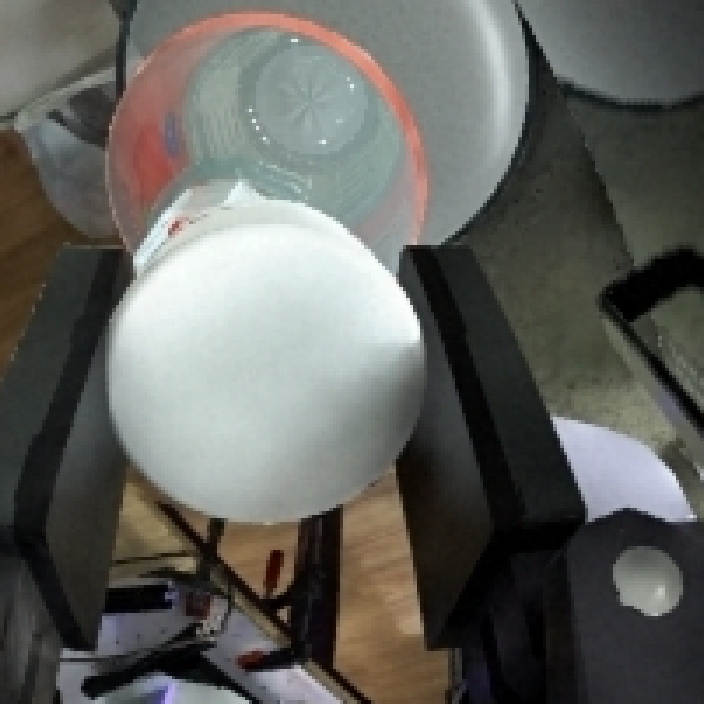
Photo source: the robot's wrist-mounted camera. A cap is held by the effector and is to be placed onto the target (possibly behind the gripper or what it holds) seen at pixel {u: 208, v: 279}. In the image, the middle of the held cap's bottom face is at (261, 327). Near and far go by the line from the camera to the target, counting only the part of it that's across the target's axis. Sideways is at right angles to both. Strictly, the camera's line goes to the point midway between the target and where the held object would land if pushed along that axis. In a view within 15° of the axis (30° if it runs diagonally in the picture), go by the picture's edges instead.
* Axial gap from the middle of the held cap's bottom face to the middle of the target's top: 26.0 mm
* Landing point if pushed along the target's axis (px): (281, 255)

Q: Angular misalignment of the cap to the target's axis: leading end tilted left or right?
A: Left

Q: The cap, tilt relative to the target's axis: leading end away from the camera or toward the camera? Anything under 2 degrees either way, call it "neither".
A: Away

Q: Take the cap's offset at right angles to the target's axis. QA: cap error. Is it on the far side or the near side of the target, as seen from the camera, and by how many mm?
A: Near side, 8.7 mm

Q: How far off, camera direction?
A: 8.7 mm too close to the camera.
